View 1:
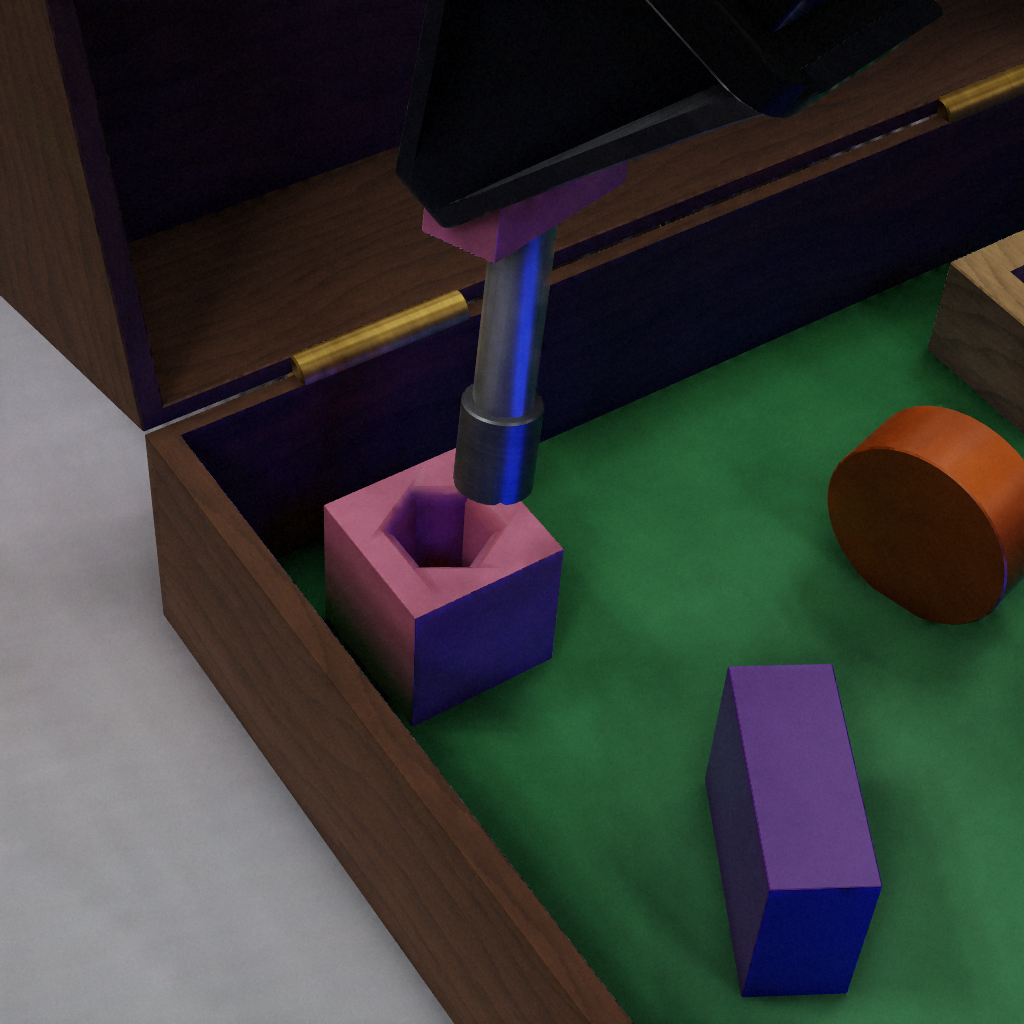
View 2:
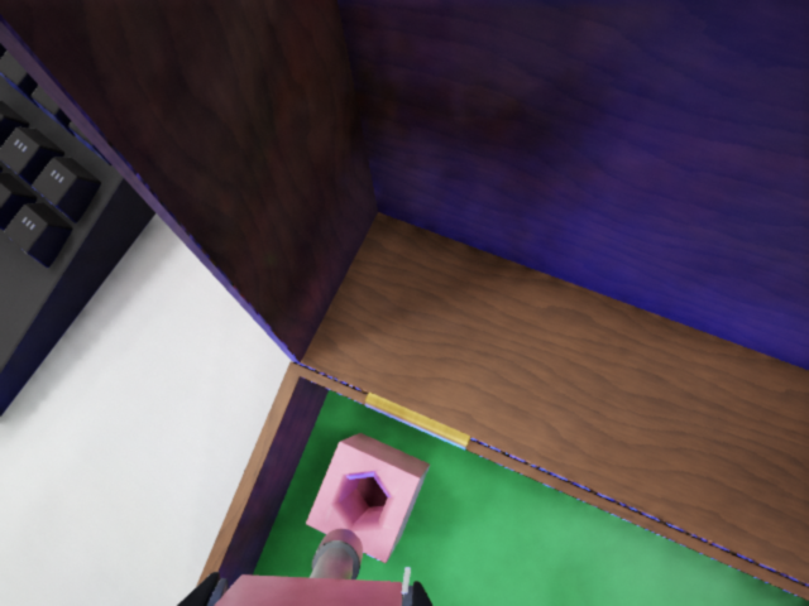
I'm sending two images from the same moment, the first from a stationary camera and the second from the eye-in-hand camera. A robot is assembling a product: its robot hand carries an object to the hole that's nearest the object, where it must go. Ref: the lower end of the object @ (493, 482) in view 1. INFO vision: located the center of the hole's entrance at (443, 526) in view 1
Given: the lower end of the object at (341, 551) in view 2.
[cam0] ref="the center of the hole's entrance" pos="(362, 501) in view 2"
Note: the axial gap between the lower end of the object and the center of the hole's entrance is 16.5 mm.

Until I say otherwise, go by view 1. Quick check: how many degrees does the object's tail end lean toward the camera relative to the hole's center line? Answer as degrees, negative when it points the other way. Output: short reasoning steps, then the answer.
Leading end at (493, 482)
30 mm back along its center line: (515, 300)
If it were straight, that would be at (504, 324)
The difference has a component of 27.3 px away from the camera
At about 5.1 px/mm, that's 27.3 / 5.1 = 5.4 mm
Its tail end leans asin(5.4 / 30) = 10° that way, so its leading end points toward the camera
Final answer: -10
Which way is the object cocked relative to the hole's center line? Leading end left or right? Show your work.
Leading end at (493, 482)
30 mm back along its center line: (515, 300)
If it were straight, that would be at (504, 324)
The difference has a component of 10.3 px right
At about 7.63 px/mm, that's 10.3 / 7.63 = 1.3 mm
Its tail end leans asin(1.3 / 30) = 2° that way, so its leading end points left
Final answer: left
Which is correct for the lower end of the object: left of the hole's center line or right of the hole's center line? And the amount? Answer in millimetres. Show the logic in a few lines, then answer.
Leading end at (493, 482), hole at (443, 526)
Gap along the axis ≈ 16.5 mm
Pushed straight in, it lands at (487, 560)
Its miss has a component of 46.1 px right
Scale that way ≈ 6.8 px/mm
Offset = 46.1 / 6.8 = 6.8 mm
Final answer: right, 6.8 mm
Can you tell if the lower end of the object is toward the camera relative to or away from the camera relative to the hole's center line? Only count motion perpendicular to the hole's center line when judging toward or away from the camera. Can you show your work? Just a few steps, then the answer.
View 1: leading end at (493, 482), hole at (443, 526)
View 2: leading end at (341, 551), hole at (362, 501)
Let g be the gap along the axis, d the offset away from view 1's camera, and s the offset to the right in view 1
s ≈ 6.8 mm
In view 1 it looks 6.5 mm out along the axis: 0.67 g + 0.74 d - 0.01 s = 6.5
In view 2 it looks 12.1 mm out along the axis: 0.31 g - 0.93 d + 0.19 s = 12.1
Solving: g = 16.5 mm, d = -6.1 mm
Final answer: toward
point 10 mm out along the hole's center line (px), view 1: (445, 480)
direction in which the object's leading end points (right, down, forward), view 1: [-0.10, 0.80, 0.60]
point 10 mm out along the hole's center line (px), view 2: (353, 509)
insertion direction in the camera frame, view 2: [0.16, 0.12, 0.98]
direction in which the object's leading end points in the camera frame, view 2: [-0.02, 0.18, 0.98]
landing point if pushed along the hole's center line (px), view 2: (356, 533)
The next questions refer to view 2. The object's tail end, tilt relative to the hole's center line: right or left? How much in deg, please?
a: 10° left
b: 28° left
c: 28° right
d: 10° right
d
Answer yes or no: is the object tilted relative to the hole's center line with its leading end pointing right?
no
